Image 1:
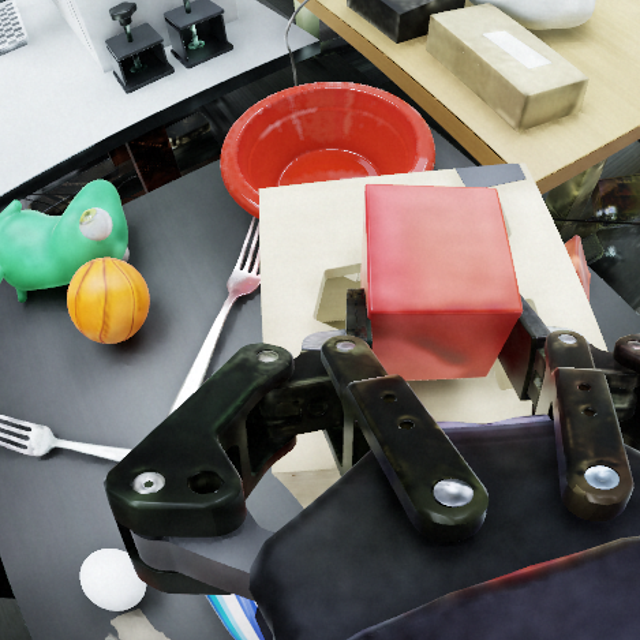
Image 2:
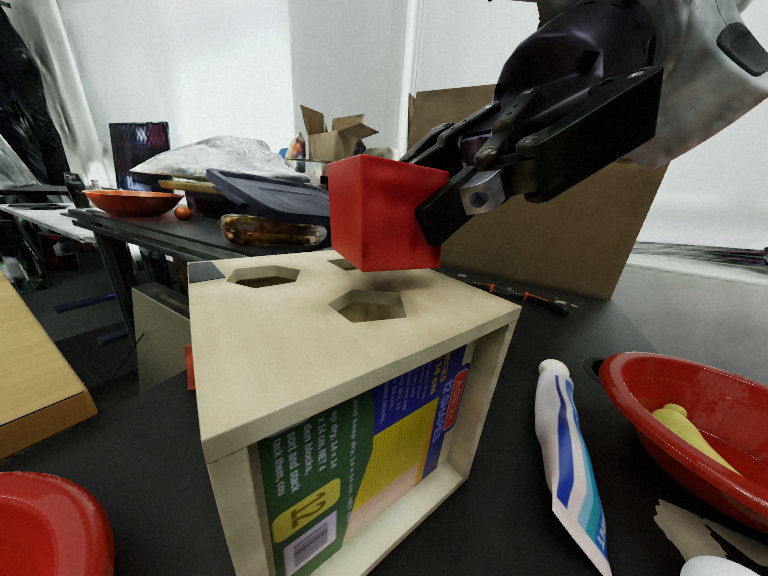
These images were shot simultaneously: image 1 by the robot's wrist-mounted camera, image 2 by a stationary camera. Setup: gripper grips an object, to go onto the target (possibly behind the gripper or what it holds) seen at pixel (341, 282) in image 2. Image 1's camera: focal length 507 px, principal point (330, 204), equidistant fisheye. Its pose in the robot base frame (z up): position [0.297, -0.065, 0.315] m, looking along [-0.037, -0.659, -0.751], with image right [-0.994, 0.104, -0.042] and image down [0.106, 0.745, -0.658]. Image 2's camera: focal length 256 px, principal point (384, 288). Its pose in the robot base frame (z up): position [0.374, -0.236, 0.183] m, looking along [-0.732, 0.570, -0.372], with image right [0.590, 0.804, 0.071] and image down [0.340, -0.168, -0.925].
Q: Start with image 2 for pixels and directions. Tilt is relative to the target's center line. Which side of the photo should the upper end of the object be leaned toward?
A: The left.

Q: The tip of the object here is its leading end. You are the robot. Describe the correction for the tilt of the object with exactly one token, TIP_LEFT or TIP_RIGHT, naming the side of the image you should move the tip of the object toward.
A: TIP_RIGHT
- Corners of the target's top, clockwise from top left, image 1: (258, 188), (524, 161), (630, 408), (269, 476)
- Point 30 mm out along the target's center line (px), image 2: (341, 229)
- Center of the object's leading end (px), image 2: (383, 258)
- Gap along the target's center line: 14.4 mm
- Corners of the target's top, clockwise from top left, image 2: (184, 262), (373, 245), (525, 305), (198, 444)
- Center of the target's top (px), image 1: (428, 290)
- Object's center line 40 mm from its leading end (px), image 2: (391, 183)

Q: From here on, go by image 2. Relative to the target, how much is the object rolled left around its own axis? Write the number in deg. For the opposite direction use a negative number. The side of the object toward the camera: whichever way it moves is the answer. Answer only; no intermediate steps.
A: +7

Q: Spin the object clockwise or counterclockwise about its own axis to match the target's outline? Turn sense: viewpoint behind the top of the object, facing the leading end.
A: Counterclockwise
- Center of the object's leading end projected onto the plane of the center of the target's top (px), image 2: (381, 281)
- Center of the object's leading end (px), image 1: (421, 322)

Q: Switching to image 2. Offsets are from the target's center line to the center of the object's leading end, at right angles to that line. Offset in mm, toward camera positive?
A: -4.0 mm

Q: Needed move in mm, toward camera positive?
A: 4.0 mm
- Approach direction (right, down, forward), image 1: [0.04, 0.66, 0.75]
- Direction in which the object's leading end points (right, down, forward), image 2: [-0.12, 0.93, 0.36]
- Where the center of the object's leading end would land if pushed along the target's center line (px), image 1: (417, 338)
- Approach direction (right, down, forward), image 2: [-0.07, 0.93, 0.37]
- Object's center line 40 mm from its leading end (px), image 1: (434, 267)

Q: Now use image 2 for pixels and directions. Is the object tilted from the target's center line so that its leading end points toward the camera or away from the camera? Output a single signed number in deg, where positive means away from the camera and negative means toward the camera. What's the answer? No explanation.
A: -1
